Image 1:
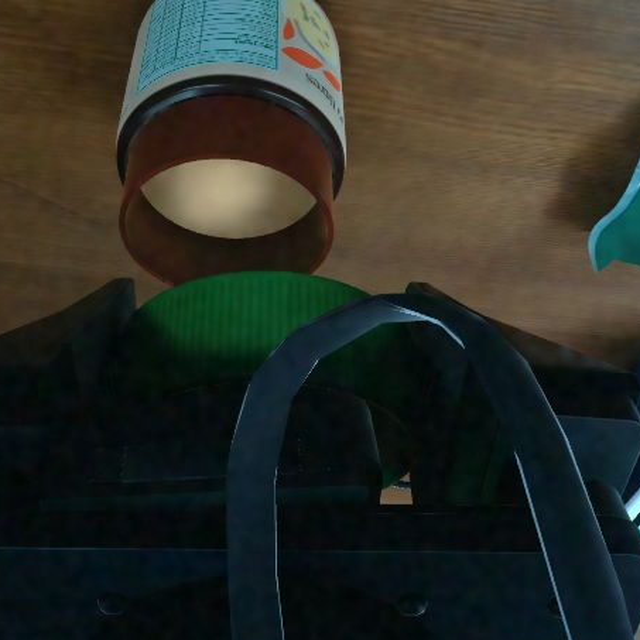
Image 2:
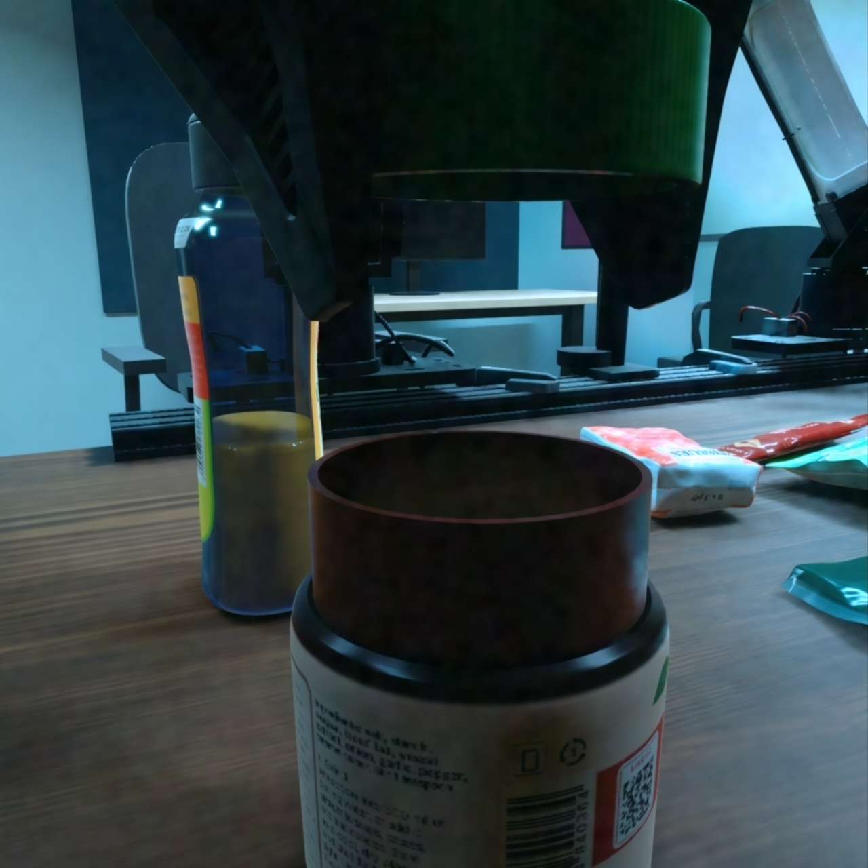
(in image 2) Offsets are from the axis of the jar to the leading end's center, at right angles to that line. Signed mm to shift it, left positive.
4.1 mm

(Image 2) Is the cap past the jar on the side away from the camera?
Yes

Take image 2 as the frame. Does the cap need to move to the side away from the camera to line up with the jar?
No
